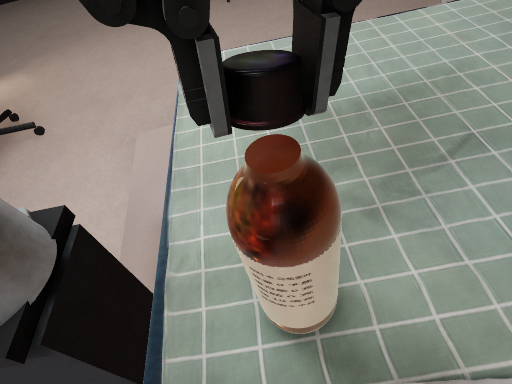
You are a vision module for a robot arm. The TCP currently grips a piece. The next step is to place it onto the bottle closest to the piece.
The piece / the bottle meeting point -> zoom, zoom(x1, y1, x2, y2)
zoom(170, 10, 370, 210)
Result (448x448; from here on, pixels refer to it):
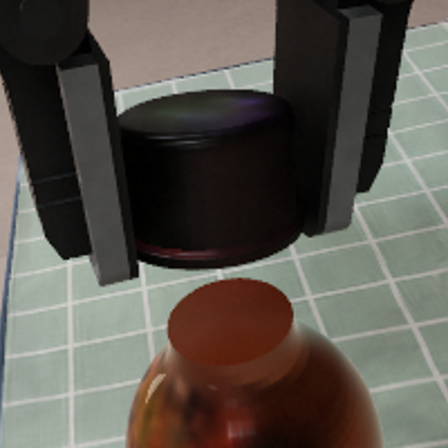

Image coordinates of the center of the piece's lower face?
(210, 230)

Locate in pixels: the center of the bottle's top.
(229, 319)

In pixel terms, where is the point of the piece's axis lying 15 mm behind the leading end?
(204, 146)

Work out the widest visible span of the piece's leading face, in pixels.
185

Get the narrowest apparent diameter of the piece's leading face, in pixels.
73

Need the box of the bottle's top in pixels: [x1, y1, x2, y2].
[166, 277, 293, 365]

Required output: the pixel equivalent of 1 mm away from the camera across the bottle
3.3

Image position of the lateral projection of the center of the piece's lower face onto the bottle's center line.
(212, 230)

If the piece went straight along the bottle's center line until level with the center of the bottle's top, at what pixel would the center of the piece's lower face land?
(227, 319)

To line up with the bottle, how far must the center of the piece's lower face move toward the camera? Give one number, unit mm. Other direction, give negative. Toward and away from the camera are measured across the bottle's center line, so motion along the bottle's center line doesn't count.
0

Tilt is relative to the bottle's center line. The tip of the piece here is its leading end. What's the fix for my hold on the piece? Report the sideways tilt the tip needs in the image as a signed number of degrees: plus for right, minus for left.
6°

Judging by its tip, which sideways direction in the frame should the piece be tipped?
Right

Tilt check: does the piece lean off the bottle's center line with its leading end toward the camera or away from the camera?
Toward

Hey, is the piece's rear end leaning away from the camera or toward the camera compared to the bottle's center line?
Away
